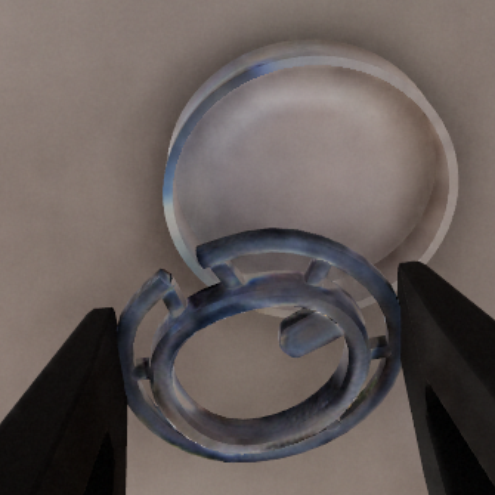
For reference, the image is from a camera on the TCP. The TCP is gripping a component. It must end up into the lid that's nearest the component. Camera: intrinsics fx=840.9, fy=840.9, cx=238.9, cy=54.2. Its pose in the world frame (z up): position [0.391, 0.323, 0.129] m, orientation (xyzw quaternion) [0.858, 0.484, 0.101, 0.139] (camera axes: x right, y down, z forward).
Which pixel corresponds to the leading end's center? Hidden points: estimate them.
(254, 345)
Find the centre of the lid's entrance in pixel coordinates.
(311, 194)
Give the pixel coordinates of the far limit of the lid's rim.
(327, 310)
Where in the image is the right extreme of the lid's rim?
(449, 173)
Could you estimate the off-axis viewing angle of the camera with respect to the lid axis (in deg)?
30
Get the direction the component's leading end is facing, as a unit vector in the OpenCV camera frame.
[-0.05, -0.44, 0.90]
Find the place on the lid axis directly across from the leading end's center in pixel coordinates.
(336, 297)
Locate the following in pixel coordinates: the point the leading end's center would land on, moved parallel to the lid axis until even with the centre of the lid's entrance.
(245, 236)
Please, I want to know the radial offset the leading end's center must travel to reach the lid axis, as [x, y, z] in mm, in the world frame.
[-0.9, 12.8, 0.0]
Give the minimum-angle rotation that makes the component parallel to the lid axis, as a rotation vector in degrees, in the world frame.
[-3, -6, 0]
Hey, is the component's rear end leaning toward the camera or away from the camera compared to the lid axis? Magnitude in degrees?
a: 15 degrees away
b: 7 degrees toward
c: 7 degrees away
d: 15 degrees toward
c
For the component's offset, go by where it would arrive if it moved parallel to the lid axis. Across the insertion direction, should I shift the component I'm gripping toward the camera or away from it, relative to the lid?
I should shift it toward the camera.
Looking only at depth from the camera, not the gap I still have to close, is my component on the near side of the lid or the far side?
It's on the far side.
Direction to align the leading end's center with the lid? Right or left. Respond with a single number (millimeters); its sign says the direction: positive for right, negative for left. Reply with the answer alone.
11.6
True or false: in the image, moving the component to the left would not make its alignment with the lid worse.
False
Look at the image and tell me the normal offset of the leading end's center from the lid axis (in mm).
12.9
